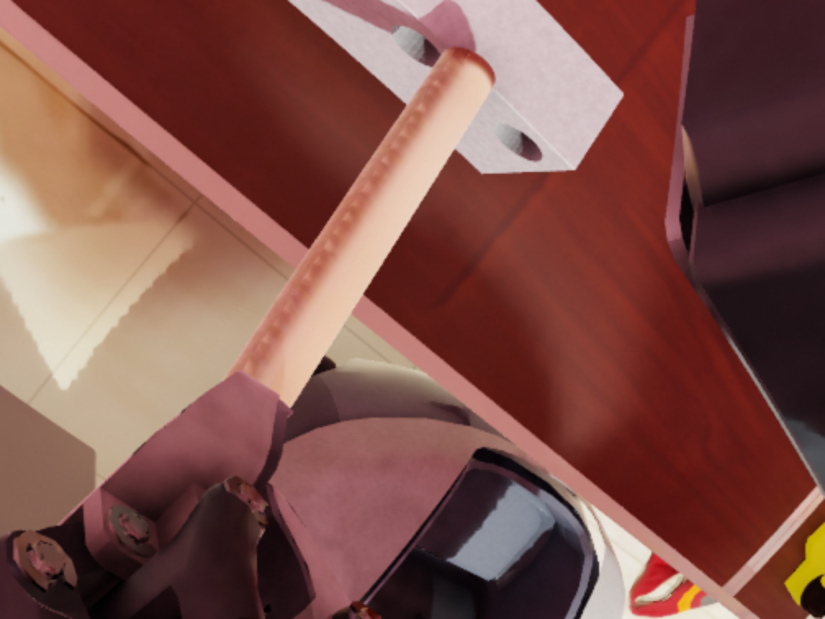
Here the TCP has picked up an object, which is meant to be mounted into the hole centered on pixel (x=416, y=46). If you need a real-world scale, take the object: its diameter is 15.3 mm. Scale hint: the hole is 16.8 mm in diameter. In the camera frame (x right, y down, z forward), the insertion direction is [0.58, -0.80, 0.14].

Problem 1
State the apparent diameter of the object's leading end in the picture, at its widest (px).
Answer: 60
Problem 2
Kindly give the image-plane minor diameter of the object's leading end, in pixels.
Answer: 33
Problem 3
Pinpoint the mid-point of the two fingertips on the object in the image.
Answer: (204, 464)
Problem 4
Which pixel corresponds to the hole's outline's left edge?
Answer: (391, 28)
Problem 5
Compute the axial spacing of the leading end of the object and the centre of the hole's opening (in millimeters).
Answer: 3
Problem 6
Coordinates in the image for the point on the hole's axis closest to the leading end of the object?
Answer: (411, 53)
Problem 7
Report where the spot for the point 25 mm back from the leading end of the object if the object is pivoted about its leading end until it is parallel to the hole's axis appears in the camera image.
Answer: (412, 143)
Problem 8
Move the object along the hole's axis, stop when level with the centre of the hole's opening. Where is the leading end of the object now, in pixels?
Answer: (474, 61)
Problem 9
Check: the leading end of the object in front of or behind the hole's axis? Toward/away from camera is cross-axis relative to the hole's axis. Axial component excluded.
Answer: In front
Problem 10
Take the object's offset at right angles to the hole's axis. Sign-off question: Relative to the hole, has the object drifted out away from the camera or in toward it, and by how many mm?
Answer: In toward the camera, 15 mm
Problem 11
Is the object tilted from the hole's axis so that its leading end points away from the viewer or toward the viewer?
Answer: Away
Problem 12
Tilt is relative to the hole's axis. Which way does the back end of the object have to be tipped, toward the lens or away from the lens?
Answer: Away from the lens
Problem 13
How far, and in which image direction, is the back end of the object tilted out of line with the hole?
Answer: 3° to the right
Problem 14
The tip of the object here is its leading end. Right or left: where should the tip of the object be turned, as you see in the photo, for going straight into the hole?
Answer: right
